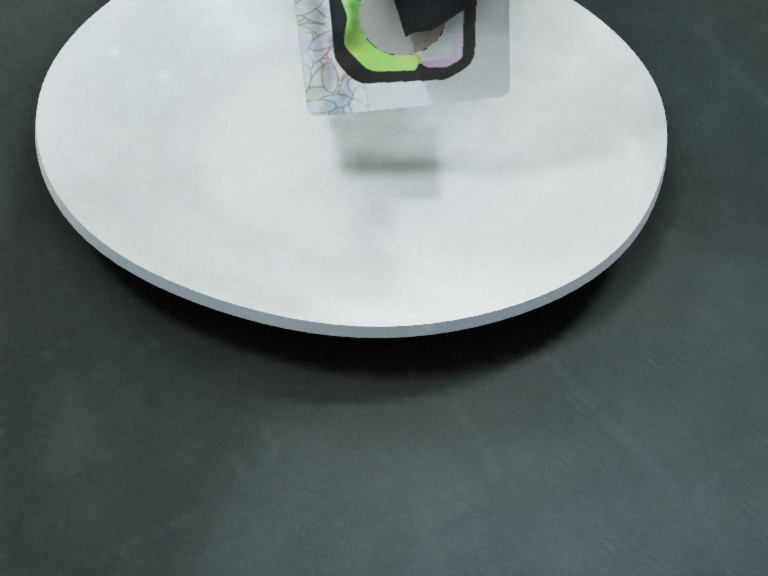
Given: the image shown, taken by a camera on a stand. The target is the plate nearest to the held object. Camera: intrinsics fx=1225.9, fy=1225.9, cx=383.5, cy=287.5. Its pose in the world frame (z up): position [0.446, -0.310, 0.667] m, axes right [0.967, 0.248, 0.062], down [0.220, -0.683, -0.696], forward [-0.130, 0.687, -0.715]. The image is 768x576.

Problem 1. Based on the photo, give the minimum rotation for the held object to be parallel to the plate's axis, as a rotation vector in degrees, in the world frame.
[7, 9, 0]

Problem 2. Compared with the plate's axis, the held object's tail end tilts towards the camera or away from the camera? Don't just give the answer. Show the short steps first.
Bottom at x=403, y=80
10 mm back along its center line: x=400, y=32
If it were straight, that would be at x=407, y=37
The difference has a component of 4.4 px away from the camera
At about 3.05 px/mm, that's 4.4 / 3.05 = 1.4 mm
Its tail end leans asin(1.4 / 10) = 8° that way, so its bottom points towards the camera
=> away

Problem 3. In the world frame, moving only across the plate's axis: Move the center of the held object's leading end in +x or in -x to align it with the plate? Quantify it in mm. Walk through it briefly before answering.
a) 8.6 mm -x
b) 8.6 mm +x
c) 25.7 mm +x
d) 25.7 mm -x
Move right ≈ -8.7 mm, along [0.98, 0.21, 0.00]
Move away from the camera ≈ 0.4 mm, along [-0.21, 0.98, 0.00]
x: -8.7 × 0.98 + 0.4 × -0.21 = -8.6 mm
=> a

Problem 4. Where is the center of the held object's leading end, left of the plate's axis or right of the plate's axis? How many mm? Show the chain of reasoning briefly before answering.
Bottom at x=403, y=80, plate at x=357, y=98
Gap along the axis ≈ 5.3 mm
Pushed straight in, it lands at x=401, y=103
Its miss has a component of 44.4 px right
Scale that way ≈ 5.12 px/mm
Offset = 44.4 / 5.12 = 8.7 mm
=> right, 8.7 mm

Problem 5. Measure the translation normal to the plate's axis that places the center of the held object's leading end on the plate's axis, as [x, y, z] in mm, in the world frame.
[-8.6, -1.4, 0.0]

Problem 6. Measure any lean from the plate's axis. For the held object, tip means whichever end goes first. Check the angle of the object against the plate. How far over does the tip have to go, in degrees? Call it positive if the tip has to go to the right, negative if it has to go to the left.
-8°

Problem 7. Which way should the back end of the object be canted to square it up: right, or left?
It should be canted right.

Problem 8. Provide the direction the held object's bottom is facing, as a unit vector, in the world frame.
[0.16, -0.11, -0.98]

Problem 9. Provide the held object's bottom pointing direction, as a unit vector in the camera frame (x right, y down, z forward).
[0.07, 0.80, 0.60]

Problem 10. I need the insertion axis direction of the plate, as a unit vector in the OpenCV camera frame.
[-0.06, 0.70, 0.72]

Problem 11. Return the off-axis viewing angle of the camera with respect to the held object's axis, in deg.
62°

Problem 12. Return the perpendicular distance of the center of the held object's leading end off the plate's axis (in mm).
8.7 mm
